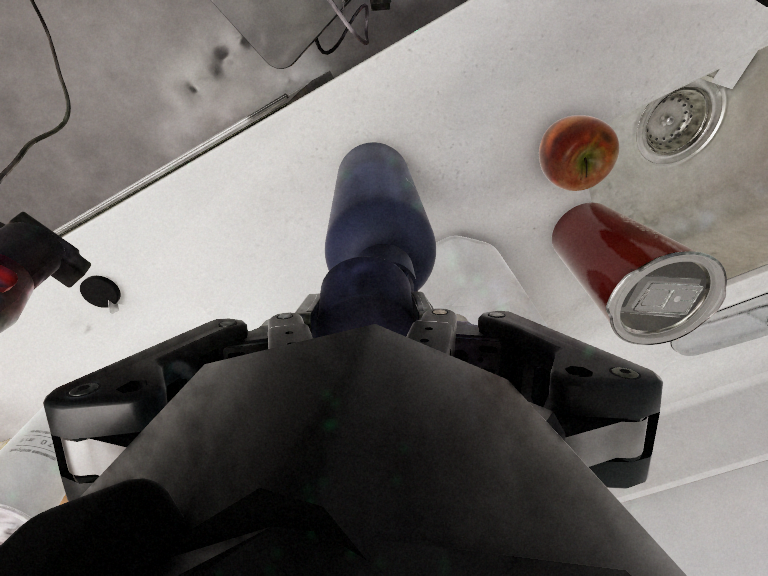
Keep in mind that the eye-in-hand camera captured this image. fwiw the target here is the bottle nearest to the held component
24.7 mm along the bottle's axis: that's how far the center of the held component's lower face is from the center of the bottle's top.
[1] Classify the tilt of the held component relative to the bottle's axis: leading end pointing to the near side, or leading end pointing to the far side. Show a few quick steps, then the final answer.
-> If it were straight, the held component would be seen about 32° from end-on
It's seen about 40° from end-on
Its back end leans 40 - 32 = 8° to the far side, so its leading end points to the near side
Answer: near side
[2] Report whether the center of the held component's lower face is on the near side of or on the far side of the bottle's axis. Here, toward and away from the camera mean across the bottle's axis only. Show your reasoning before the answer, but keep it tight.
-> Leading end at [366, 292], bottle at [384, 290]
Gap along the axis ≈ 24.7 mm
Pushed straight on, it lands at [365, 267]
Its miss has a component of 24.6 px to the near side
Scale that way ≈ 1.61 px/mm
Offset = 24.6 / 1.61 = 15.3 mm
Answer: near side
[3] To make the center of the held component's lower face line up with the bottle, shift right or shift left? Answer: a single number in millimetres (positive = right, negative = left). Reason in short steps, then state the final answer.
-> Leading end at [366, 292], bottle at [384, 290]
Gap along the axis ≈ 24.7 mm
Pushed straight on, it lands at [365, 267]
Its miss has a component of 17.4 px left
Scale that way ≈ 1.86 px/mm
Offset = 17.4 / 1.86 = 9.4 mm
Answer: 9.4
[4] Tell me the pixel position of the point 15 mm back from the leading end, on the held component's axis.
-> [366, 313]
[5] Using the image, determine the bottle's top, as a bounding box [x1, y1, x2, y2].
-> [351, 261, 417, 317]
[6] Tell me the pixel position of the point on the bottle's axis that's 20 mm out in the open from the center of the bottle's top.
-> [386, 311]
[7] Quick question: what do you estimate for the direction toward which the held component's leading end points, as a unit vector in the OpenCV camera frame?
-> [-0.03, -0.64, 0.77]
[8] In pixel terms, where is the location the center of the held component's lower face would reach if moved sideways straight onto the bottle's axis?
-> [387, 317]
